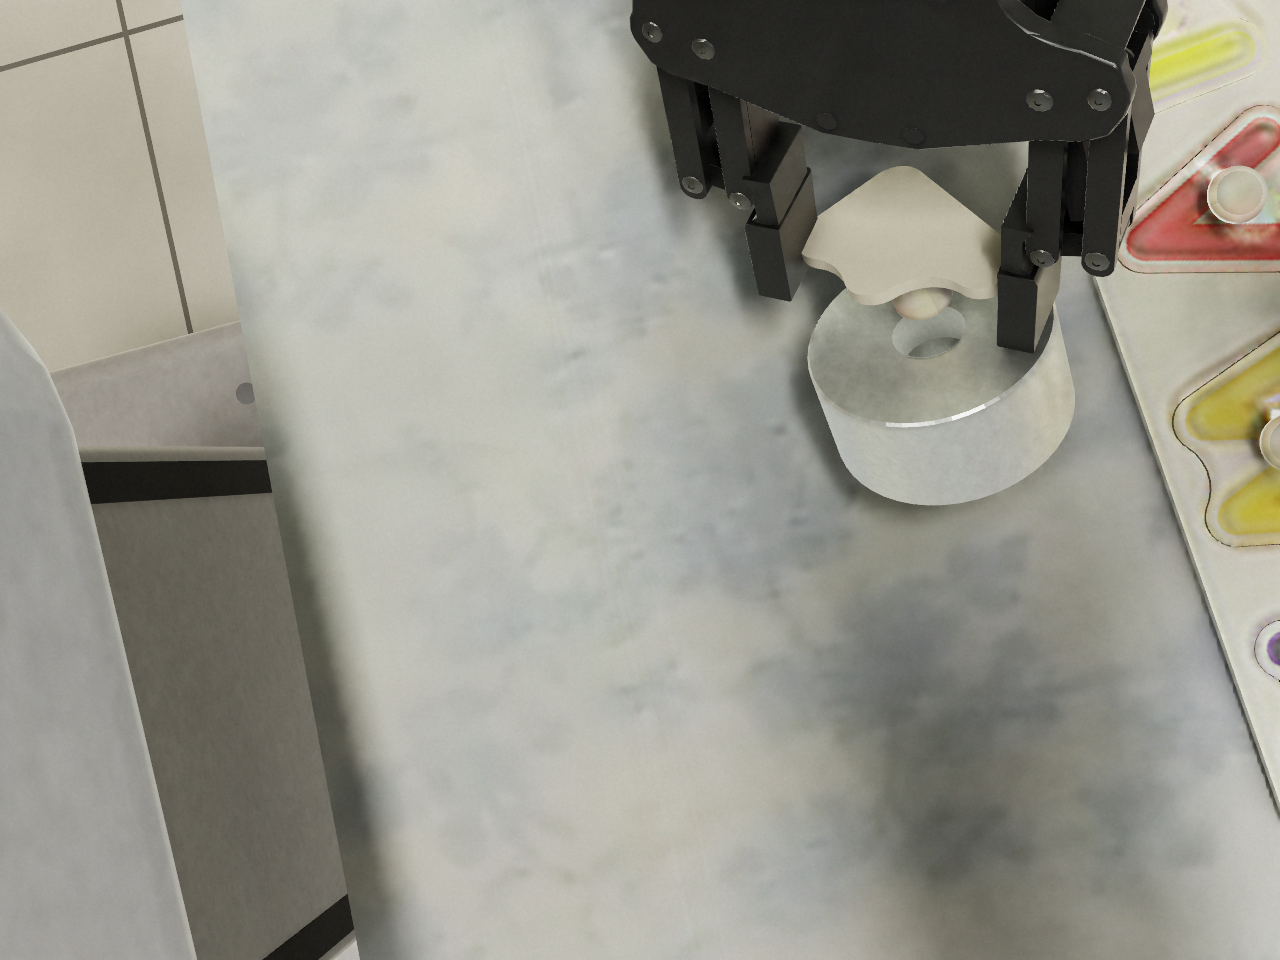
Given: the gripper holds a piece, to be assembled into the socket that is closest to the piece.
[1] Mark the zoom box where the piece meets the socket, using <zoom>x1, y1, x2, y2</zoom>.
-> <zoom>820, 250, 990, 420</zoom>
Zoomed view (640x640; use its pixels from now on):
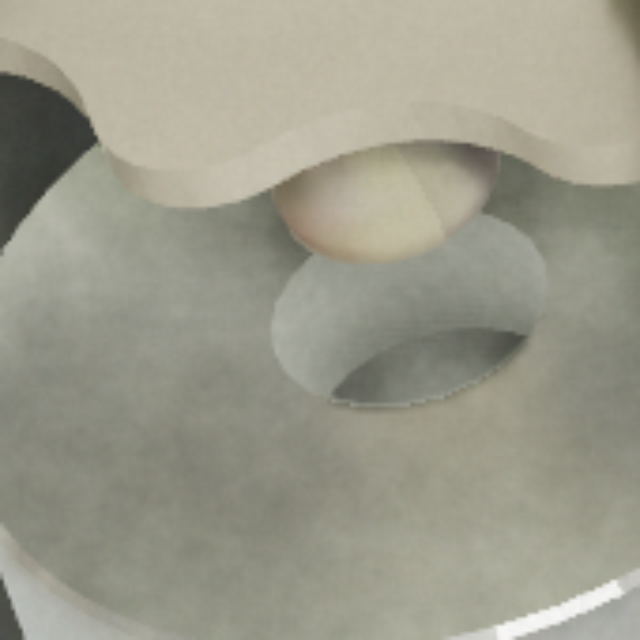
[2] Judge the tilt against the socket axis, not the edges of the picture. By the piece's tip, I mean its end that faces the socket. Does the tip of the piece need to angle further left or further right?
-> Further left
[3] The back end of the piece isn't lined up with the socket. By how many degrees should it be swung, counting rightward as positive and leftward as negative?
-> +3°
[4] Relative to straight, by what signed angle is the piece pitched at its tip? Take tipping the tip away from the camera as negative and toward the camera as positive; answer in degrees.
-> -3°
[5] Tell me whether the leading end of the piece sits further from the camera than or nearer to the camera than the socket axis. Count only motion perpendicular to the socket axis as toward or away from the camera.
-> Further
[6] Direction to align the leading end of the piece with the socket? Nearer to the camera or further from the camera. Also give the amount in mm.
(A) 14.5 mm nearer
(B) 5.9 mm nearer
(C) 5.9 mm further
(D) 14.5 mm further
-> B
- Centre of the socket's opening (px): [408, 306]
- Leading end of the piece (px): [401, 207]
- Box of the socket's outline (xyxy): [270, 207, 548, 407]
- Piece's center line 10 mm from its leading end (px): [353, 84]
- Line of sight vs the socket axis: 47°
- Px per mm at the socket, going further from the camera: 12.5
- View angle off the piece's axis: 45°
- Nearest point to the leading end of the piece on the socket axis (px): [401, 283]
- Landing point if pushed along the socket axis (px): [408, 230]
